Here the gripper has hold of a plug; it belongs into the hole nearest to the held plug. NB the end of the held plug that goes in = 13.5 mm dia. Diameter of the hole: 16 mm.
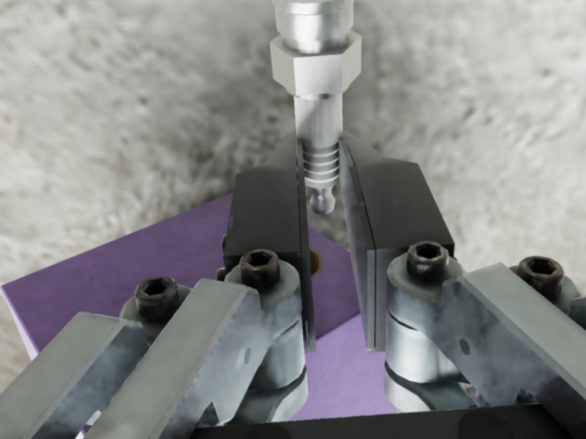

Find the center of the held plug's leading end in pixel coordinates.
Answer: (322, 207)
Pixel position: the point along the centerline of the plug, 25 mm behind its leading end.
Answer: (319, 121)
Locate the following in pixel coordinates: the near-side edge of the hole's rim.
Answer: (289, 282)
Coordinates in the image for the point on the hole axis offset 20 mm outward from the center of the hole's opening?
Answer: (284, 197)
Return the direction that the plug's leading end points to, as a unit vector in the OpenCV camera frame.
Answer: [0.07, 0.76, 0.65]
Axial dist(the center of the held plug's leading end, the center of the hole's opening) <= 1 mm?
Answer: no
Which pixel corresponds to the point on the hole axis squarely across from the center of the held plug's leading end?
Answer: (285, 213)
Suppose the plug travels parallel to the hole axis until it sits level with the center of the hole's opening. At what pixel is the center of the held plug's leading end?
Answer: (324, 257)
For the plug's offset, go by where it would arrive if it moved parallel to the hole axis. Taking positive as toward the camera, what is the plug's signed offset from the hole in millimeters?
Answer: -2.0 mm
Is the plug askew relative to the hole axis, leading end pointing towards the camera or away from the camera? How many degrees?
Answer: 9° away
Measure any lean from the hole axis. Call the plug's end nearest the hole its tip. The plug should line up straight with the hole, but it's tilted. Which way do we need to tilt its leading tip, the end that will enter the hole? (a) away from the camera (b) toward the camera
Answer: b
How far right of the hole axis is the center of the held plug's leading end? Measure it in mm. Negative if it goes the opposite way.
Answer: 9.3
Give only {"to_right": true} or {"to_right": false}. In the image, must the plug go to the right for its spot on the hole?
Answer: {"to_right": false}
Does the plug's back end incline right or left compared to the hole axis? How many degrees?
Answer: 1° left
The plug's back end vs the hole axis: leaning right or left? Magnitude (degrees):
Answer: 1° left
